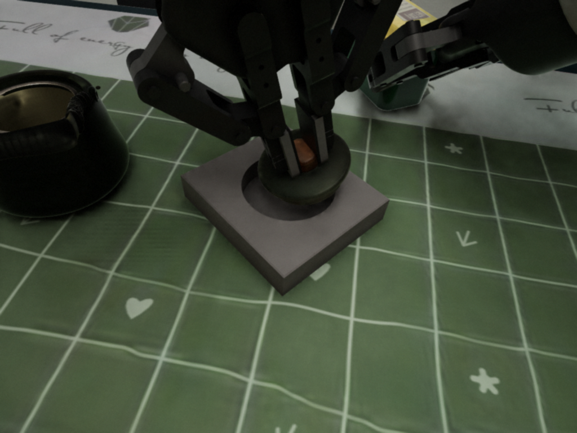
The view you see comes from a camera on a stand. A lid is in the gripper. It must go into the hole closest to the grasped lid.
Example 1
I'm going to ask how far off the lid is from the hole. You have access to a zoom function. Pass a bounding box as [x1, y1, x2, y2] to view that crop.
[190, 50, 390, 250]
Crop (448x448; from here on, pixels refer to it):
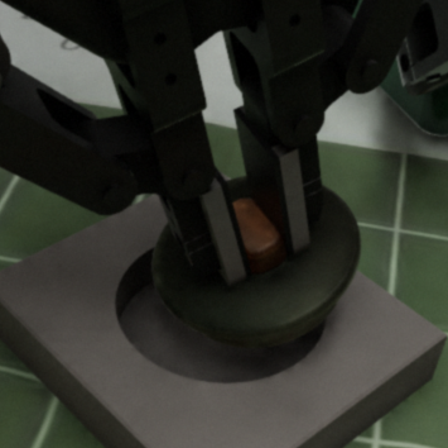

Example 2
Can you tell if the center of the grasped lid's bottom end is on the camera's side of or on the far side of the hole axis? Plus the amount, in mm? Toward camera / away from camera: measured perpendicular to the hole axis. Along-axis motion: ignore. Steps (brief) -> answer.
Lower end at [261, 279], hole at [221, 301]
Gap along the axis ≈ 7.6 mm
Pushed straight in, it lands at [259, 298]
Its miss has a component of 7.0 px away from the camera
Scale that way ≈ 2.36 px/mm
Offset = 7.0 / 2.36 = 3.0 mm
So: far side, 3.0 mm

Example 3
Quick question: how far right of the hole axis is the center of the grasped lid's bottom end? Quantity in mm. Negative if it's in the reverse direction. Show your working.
Lower end at [261, 279], hole at [221, 301]
Gap along the axis ≈ 7.6 mm
Pushed straight in, it lands at [259, 298]
Its miss has a component of 37.2 px right
Scale that way ≈ 3.36 px/mm
Offset = 37.2 / 3.36 = 11.1 mm
So: 11.1

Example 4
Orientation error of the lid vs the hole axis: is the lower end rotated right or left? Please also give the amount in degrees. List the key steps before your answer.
Lower end at [261, 279]
20 mm back along its center line: [249, 233]
If it were straight, that would be at [268, 226]
The difference has a component of 17.5 px left
At about 3.66 px/mm, that's 17.5 / 3.66 = 4.8 mm
Its back end leans asin(4.8 / 20) = 14° that way, so its lower end points right
So: right, 14°

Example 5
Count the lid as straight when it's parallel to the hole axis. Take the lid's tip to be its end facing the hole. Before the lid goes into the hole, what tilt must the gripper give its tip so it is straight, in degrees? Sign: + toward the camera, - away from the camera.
+8°

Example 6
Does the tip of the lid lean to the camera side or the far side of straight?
It leans to the far side, by 8°.
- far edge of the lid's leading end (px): [264, 218]
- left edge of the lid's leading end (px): [180, 284]
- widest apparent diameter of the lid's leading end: 168 px
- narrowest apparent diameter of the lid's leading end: 128 px
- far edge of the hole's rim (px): [229, 233]
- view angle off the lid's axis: 41°
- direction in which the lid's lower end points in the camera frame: [0.20, 0.55, 0.81]
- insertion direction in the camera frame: [-0.05, 0.65, 0.76]
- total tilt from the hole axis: 16°
